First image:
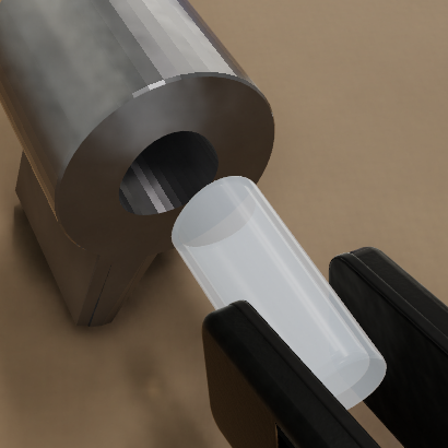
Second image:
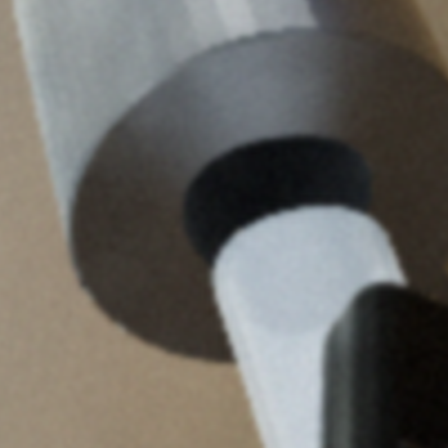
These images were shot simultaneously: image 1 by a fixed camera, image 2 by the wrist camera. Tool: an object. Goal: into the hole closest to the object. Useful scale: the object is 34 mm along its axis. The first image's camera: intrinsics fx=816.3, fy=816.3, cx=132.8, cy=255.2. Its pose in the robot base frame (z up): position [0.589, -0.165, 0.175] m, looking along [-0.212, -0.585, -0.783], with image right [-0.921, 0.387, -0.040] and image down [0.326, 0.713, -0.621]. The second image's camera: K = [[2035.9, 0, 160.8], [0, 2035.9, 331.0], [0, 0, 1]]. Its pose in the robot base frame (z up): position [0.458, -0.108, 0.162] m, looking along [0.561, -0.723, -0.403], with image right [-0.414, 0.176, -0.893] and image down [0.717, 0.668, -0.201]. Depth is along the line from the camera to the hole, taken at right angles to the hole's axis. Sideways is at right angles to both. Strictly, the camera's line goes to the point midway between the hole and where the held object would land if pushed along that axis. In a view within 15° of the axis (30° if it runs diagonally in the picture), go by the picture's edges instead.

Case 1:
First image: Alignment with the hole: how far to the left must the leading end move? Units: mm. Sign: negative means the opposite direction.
3.0
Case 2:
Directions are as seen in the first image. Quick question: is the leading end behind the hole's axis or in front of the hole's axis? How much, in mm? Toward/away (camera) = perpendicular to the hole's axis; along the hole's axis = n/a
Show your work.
The first image: leading end at (217, 215), hole at (169, 175)
The second image: leading end at (301, 274), hole at (278, 210)
Let g be the gap along the axis, d the offset away from the first image's camera, and s the offset to the right in the first image
s ≈ 3.0 mm
In the first image it looks 9.1 mm out along the axis: 0.77 g + 0.63 d - 0.01 s = 9.1
In the second image it looks 0.1 mm across the axis (right is positive): 0.94 d + 0.33 s = 0.1
Solving: g = 12.6 mm, d = -0.9 mm
Final answer: In front, 0.9 mm
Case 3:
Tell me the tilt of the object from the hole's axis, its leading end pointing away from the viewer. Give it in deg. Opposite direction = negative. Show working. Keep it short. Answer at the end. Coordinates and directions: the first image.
Leading end at (217, 215)
30 mm back along its center line: (323, 368)
If it were straight, that would be at (319, 370)
The difference has a component of 0.3 px toward the viewer
At about 2.98 px/mm, that's 0.3 / 2.98 = 0.1 mm
Its tail end leans asin(0.1 / 30) = 0° that way
Final answer: 0
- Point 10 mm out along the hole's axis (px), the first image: (196, 217)
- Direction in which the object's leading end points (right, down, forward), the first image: [-0.40, -0.70, 0.59]
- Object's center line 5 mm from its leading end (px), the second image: (314, 311)
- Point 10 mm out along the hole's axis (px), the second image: (302, 280)
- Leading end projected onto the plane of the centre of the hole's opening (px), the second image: (270, 185)
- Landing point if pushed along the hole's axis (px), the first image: (182, 162)
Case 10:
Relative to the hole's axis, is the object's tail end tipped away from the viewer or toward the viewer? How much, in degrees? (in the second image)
Toward, 1 degree
